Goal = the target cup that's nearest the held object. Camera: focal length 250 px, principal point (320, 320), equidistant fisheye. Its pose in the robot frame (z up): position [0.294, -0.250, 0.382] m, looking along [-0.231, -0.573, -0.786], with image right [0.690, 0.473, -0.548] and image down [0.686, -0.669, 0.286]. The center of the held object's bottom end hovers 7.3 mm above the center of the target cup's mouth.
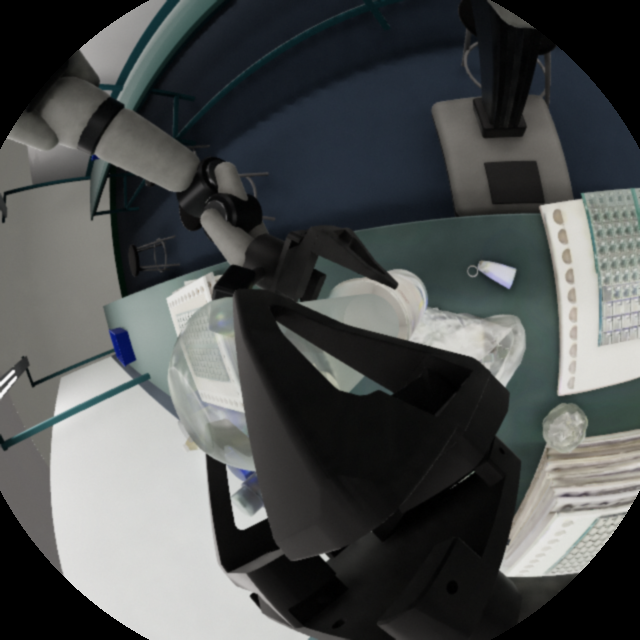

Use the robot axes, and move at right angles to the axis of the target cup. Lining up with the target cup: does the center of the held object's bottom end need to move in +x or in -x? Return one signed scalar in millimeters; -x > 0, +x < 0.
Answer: +4.6
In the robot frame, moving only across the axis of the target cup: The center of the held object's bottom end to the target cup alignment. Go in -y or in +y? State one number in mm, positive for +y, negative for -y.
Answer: -11.8
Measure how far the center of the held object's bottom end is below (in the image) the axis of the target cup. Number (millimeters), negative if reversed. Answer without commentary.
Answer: -7.1
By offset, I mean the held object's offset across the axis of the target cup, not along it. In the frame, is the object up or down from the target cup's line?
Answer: It's up from the line in the frame.
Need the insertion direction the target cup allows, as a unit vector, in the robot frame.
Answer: [0.00, 0.00, -1.00]
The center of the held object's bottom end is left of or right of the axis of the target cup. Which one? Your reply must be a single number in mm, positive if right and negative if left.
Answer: +10.4
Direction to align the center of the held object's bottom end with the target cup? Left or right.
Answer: left
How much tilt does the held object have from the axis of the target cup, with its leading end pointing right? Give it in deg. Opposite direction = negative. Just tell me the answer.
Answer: +3
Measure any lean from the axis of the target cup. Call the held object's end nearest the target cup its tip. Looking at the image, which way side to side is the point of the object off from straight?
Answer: Right
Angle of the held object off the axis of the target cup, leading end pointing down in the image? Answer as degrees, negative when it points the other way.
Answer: +4
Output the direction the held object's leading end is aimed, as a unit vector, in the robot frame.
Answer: [0.09, -0.02, -1.00]
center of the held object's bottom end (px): (370, 324)
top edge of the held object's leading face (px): (373, 293)
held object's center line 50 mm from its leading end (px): (338, 340)
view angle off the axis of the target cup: 31°
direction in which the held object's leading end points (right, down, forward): [0.59, -0.21, 0.78]
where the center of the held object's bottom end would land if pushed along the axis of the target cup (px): (373, 321)
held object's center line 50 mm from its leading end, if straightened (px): (342, 346)
